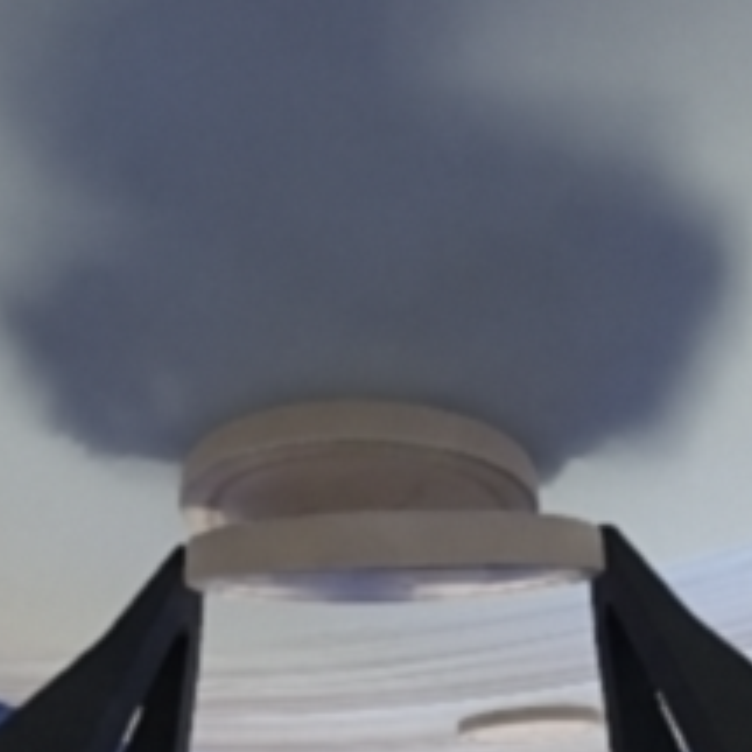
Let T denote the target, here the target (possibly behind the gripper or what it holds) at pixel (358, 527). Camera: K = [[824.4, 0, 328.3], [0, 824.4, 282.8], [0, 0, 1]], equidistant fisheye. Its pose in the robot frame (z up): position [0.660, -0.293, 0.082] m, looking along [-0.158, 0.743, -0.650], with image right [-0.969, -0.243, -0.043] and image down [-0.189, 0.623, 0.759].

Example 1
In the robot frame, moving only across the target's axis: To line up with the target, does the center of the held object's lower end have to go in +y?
Yes

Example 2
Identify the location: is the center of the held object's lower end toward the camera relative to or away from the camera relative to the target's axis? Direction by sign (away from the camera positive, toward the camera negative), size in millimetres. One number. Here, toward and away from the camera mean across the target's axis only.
-18.2

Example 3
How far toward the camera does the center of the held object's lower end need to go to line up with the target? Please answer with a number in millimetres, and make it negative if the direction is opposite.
-18.2

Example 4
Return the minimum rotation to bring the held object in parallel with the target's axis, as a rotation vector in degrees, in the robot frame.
[14, 6, 0]

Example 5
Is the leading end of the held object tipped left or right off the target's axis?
Left

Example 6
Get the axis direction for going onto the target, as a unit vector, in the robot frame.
[0.00, 0.00, -1.00]

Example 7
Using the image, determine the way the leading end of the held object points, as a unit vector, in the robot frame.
[0.11, -0.23, -0.97]

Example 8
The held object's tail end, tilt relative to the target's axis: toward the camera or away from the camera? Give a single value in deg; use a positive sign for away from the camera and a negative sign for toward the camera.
15

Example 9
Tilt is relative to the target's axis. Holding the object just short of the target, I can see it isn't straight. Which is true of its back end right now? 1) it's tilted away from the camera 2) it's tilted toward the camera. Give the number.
1

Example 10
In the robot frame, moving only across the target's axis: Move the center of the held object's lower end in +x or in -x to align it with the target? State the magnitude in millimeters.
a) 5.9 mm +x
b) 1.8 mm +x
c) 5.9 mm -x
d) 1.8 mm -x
b
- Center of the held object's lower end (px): [393, 545]
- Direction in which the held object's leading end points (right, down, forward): [0.00, -0.90, 0.44]
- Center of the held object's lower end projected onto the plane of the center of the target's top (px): [394, 491]
